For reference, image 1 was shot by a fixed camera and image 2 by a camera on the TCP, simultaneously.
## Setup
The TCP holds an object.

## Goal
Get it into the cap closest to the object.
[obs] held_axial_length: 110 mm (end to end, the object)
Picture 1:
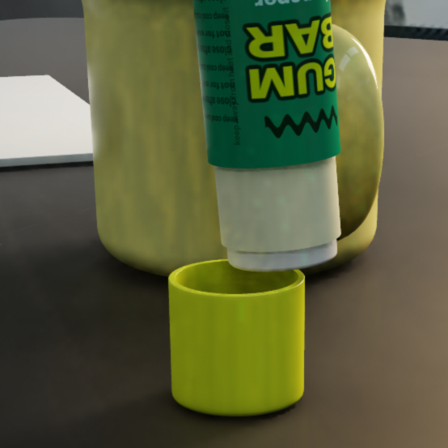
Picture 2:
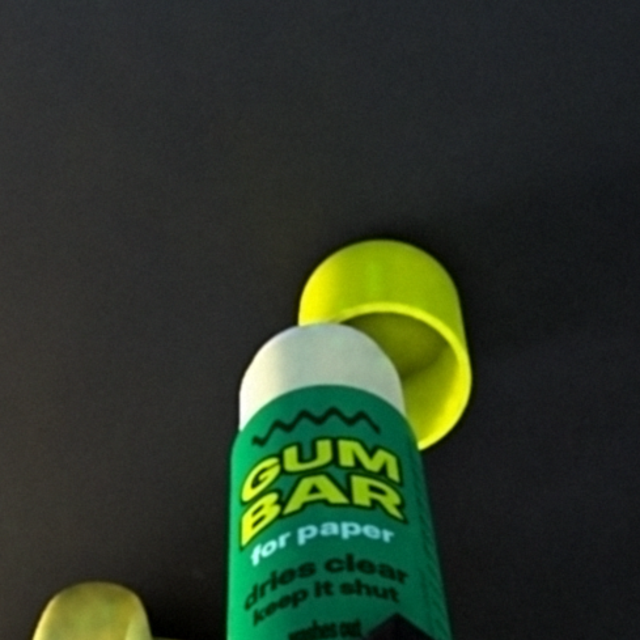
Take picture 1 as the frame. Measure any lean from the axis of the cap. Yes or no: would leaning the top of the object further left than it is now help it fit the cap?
no
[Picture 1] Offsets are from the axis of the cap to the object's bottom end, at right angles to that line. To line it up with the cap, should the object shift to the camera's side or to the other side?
the camera's side
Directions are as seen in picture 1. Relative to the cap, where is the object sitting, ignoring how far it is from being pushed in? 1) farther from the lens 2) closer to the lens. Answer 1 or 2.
1
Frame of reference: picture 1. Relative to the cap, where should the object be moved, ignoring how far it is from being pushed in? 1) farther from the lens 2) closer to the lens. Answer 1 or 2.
2
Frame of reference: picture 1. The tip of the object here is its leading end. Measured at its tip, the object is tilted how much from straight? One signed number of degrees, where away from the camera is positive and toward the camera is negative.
-2°
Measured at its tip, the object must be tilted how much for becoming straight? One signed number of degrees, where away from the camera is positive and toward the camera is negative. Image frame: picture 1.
+2°
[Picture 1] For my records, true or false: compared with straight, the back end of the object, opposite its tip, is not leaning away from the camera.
False
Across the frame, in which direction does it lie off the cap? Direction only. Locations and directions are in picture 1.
right
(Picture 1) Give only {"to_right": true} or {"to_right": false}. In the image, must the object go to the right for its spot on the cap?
{"to_right": false}
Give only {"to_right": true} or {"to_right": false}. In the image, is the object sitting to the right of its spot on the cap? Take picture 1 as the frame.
{"to_right": true}
